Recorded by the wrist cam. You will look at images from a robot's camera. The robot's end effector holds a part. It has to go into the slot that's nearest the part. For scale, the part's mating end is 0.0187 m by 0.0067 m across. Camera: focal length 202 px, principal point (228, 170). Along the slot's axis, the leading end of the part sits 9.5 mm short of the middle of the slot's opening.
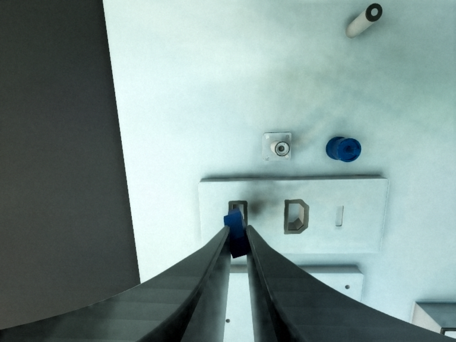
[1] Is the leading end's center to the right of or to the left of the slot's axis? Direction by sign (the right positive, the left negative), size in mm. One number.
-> 0.5
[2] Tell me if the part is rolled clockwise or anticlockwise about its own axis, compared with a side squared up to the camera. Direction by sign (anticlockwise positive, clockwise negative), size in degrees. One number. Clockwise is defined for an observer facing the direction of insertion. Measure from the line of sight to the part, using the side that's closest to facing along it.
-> 21
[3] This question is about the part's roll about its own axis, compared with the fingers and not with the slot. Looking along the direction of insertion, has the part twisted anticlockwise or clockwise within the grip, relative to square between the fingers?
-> anticlockwise
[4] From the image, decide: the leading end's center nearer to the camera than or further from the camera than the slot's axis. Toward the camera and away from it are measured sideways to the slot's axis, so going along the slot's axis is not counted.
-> nearer
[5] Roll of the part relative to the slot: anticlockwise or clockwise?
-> anticlockwise
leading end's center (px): (238, 222)
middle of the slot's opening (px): (238, 218)
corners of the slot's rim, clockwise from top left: (231, 204), (243, 204), (244, 232), (232, 232)
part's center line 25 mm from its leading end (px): (238, 246)
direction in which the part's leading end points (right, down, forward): [0.06, -0.22, 0.97]
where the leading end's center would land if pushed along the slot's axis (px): (238, 215)
